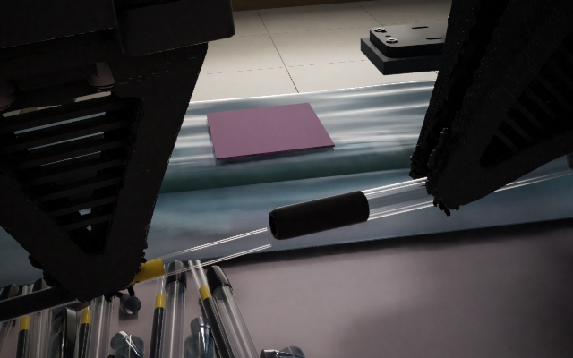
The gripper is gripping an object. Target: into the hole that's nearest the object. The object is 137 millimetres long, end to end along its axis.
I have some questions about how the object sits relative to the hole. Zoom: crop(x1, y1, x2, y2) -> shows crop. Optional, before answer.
crop(170, 150, 320, 300)
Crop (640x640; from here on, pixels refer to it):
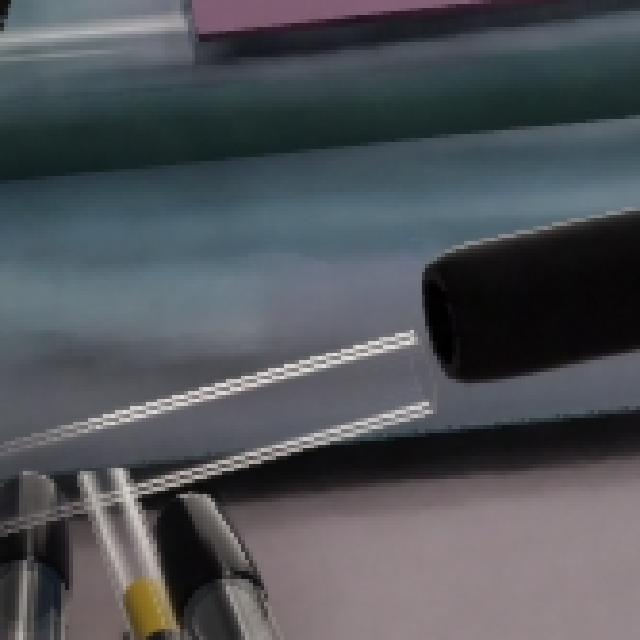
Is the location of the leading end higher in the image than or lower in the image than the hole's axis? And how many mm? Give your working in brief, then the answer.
Leading end at [422, 371], hole at [442, 321]
Gap along the axis ≈ 2.4 mm
Pushed straight in, it lands at [455, 362]
Its miss has a component of 43.4 px down in the image
Scale that way ≈ 14.9 px/mm
Offset = 43.4 / 14.9 = 2.9 mm
Final answer: Lower, 2.9 mm
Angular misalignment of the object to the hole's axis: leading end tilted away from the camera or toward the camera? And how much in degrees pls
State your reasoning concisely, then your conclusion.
If it were straight, the object would be seen about 76° from end-on
It's seen about 77° from end-on
Its rear end leans 77 - 76 = 1° away from the camera, so its leading end points toward the camera
Final answer: Toward, 1 deg
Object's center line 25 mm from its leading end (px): [59, 472]
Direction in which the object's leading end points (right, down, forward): [0.93, -0.24, 0.27]
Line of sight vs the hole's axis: 76 deg
